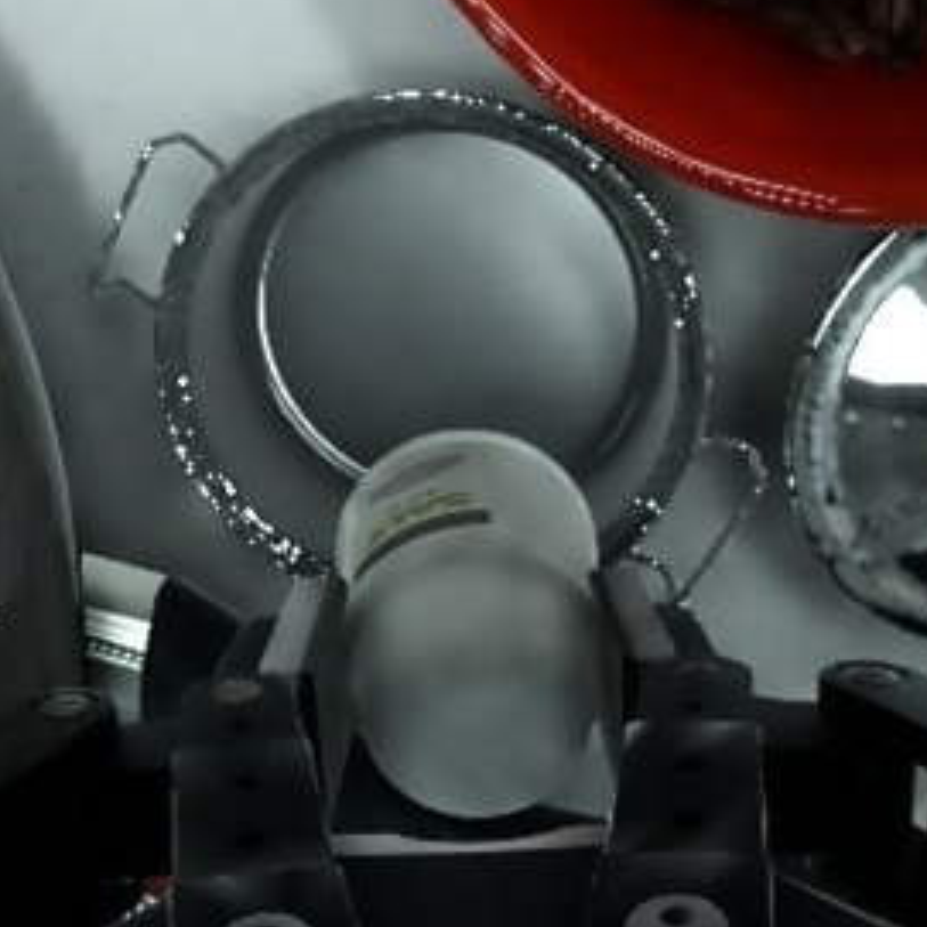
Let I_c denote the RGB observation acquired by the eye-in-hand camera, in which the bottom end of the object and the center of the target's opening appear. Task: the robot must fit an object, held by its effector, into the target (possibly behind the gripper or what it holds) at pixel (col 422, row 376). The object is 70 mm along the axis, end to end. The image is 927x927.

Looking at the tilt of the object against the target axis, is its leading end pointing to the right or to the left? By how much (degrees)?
Left, 5°
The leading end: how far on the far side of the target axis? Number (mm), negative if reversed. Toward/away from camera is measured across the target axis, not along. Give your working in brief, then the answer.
Leading end at (466, 553), target at (422, 376)
Gap along the axis ≈ 6.6 mm
Pushed straight in, it lands at (470, 536)
Its miss has a component of 137.4 px further from the camera
Scale that way ≈ 5.07 px/mm
Offset = 137.4 / 5.07 = 27.1 mm
Answer: 27.1
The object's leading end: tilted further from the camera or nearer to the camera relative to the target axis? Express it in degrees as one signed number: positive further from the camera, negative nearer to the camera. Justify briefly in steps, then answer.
Leading end at (466, 553)
50 mm back along its center line: (474, 668)
If it were straight, that would be at (426, 720)
The difference has a component of 58.9 px nearer to the camera
At about 5.71 px/mm, that's 58.9 / 5.71 = 10.3 mm
Its back end leans asin(10.3 / 50) = 12° that way, so its leading end points further from the camera
Answer: 12
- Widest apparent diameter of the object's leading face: 259 px
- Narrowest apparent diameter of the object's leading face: 242 px
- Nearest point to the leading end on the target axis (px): (417, 390)
